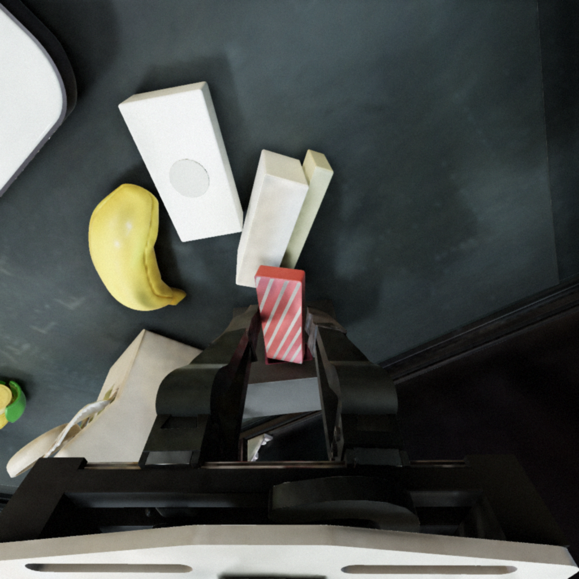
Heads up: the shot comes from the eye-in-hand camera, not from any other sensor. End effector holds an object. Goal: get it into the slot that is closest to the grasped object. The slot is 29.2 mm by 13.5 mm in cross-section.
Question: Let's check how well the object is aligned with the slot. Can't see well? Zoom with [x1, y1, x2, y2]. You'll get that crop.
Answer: [190, 250, 360, 420]
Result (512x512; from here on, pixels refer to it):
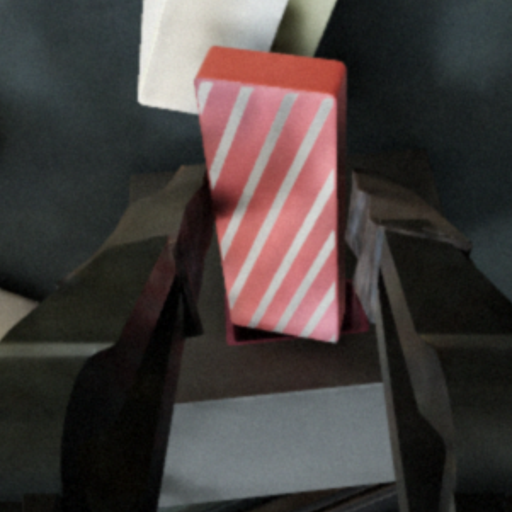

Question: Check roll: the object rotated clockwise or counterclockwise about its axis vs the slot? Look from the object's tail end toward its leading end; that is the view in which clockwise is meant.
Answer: Clockwise

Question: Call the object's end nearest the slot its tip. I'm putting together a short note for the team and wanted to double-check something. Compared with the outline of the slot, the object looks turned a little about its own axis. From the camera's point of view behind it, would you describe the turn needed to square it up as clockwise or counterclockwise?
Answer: Counterclockwise

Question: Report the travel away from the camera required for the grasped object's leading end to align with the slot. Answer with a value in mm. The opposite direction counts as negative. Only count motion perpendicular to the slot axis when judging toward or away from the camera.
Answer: 3.1

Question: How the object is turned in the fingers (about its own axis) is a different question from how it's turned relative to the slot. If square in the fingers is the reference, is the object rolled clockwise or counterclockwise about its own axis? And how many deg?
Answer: Clockwise, 13°

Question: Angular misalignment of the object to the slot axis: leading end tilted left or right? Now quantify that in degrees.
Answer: 0°

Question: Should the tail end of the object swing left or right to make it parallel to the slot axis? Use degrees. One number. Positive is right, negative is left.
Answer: 0

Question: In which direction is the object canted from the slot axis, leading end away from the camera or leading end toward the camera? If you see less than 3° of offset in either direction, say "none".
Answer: none

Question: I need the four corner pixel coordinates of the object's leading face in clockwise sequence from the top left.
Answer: [241, 291], [345, 309], [337, 344], [230, 325]

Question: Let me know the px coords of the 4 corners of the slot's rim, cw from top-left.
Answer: [231, 293], [353, 281], [361, 329], [234, 342]

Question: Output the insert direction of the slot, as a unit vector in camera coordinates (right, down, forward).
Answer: [0.03, 0.73, 0.68]

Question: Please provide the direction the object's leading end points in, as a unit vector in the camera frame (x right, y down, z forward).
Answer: [0.03, 0.72, 0.70]

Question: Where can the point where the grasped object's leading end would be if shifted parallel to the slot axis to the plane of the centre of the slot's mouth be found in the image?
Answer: [288, 322]
